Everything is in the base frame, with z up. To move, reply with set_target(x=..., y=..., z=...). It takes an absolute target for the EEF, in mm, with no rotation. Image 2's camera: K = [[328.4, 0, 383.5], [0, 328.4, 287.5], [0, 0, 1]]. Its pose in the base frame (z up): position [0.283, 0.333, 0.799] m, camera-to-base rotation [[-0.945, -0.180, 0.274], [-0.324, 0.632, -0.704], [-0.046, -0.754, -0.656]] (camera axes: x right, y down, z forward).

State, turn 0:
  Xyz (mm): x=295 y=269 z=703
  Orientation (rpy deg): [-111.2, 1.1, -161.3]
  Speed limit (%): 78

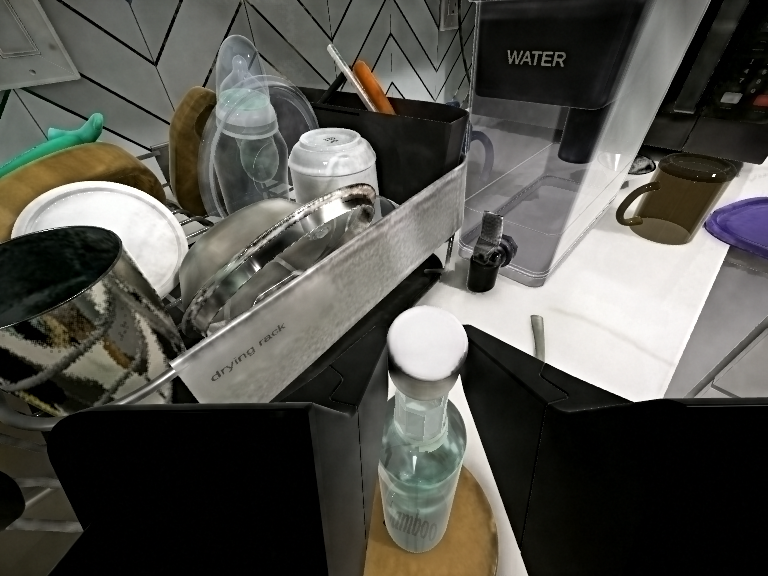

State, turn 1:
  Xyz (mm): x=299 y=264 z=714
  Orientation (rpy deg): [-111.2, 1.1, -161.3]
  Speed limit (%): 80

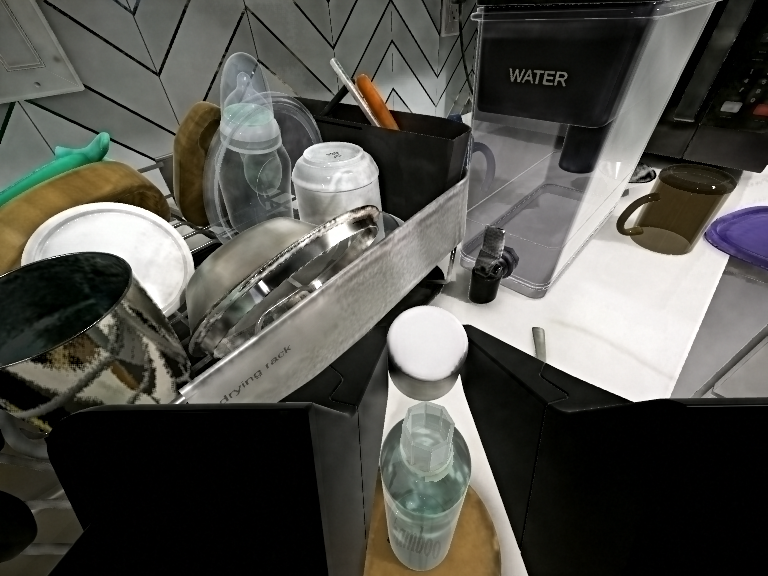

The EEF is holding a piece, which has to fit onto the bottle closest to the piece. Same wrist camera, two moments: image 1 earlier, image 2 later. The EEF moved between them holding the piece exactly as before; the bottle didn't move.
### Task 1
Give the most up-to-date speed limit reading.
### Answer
80%
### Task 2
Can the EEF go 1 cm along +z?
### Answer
set_target(x=299, y=264, z=724)
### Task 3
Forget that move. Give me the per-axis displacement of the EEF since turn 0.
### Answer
x=4 y=-5 z=11
